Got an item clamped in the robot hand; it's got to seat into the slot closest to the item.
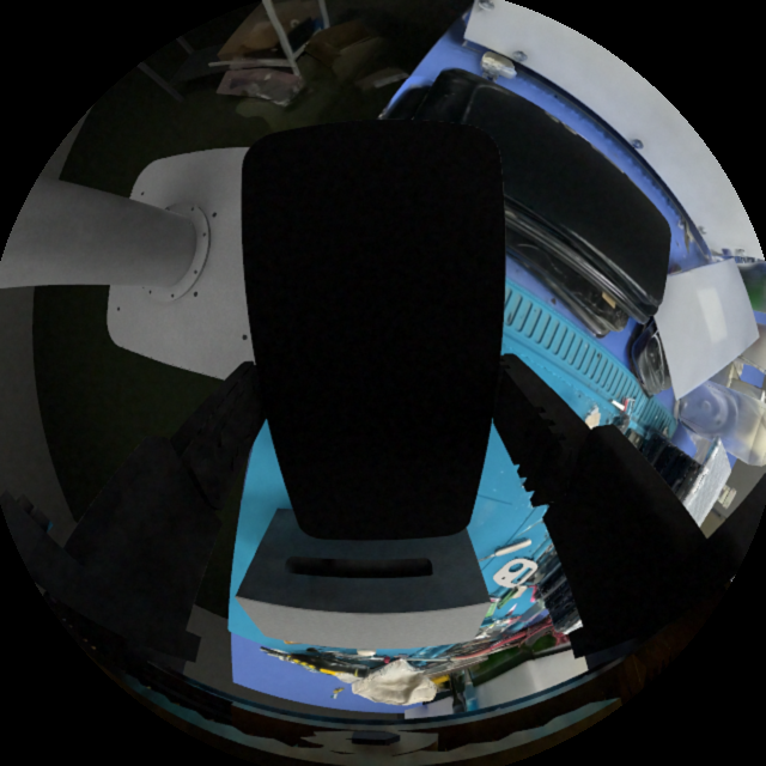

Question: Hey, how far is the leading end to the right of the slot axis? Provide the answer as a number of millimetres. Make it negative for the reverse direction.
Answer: 12.6
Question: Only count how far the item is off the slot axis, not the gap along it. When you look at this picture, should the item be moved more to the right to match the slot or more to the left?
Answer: left
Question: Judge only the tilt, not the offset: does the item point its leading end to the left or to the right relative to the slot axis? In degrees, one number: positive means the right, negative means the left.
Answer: 0
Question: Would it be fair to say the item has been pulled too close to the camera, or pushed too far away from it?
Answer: pulled
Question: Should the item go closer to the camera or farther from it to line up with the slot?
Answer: Farther
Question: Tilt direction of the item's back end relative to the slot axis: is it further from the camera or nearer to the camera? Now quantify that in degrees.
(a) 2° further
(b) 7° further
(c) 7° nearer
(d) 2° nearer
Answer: c
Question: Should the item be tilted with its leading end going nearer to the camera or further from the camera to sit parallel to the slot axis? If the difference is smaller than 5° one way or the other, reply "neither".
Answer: nearer
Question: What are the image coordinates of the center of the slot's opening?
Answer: x=356, y=568
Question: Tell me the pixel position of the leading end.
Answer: x=384, y=535
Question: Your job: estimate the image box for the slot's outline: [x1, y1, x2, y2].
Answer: [284, 556, 432, 578]
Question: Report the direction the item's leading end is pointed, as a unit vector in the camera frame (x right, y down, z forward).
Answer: [0.03, 0.93, 0.37]
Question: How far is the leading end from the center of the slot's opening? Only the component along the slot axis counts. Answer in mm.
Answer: 26.1 mm
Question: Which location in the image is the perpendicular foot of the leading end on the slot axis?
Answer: x=350, y=529
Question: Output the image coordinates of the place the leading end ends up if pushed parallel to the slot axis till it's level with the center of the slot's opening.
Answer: x=386, y=574
